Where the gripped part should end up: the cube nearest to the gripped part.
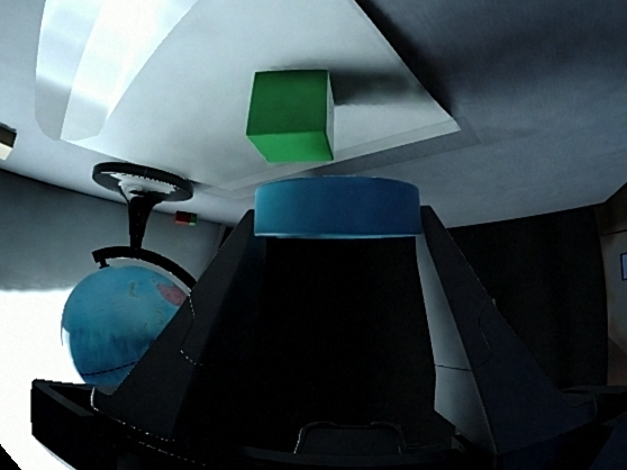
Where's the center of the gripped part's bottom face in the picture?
(337, 192)
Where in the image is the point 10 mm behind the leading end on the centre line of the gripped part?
(337, 223)
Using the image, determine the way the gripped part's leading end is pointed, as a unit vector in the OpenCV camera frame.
[-0.01, -0.97, 0.24]
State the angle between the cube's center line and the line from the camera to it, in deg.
68°
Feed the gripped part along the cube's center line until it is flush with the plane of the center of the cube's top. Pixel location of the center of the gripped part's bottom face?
(337, 144)
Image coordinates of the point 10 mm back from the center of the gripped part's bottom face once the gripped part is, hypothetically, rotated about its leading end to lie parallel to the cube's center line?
(337, 223)
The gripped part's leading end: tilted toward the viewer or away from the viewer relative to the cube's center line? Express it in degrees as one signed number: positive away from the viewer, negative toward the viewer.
-5
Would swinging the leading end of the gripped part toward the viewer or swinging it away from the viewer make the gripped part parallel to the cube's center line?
Away
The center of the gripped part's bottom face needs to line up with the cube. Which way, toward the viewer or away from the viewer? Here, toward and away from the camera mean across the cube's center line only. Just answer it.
Away
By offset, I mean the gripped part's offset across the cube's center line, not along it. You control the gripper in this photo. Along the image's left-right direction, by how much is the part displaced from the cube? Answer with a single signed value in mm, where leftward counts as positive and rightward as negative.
-15.3 mm
